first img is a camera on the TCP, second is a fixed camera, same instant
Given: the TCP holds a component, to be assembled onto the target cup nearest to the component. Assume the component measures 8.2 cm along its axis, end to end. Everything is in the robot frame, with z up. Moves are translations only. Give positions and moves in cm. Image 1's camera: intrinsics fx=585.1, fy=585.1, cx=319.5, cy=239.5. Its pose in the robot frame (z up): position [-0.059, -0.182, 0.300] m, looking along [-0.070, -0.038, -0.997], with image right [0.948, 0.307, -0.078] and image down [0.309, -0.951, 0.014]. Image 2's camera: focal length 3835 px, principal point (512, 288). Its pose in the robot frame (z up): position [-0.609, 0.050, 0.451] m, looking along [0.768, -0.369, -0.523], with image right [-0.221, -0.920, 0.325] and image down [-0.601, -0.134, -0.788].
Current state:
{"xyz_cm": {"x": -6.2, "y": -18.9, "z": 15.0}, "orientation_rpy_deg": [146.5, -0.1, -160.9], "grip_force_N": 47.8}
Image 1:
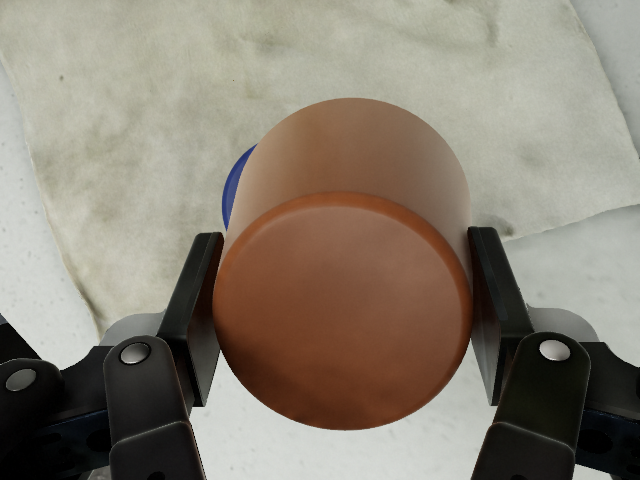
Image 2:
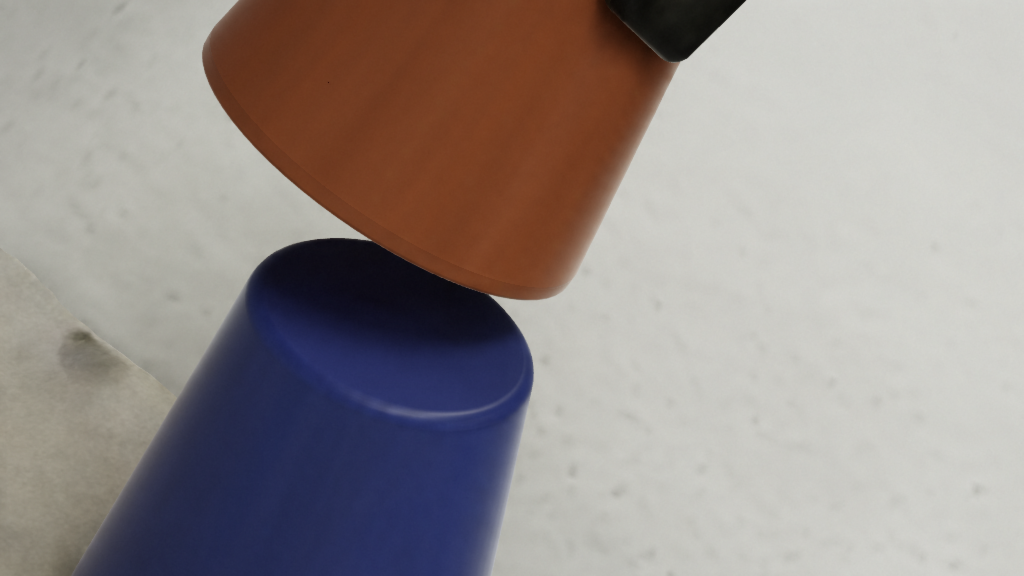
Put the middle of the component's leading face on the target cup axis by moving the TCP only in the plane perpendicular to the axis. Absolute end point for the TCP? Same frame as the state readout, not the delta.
{"x": -8.5, "y": -19.2, "z": 15.0}

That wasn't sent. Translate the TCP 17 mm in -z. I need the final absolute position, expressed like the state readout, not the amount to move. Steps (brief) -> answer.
Now at {"x": -6.2, "y": -18.9, "z": 15.0}
Move by {"x": 0.0, "y": 0.0, "z": -1.7}
x: -6.2 + 0.0 = -6.2
y: -18.9 + 0.0 = -18.9
z: 15.0 - 1.7 = 13.3
Answer: {"x": -6.2, "y": -18.9, "z": 13.3}
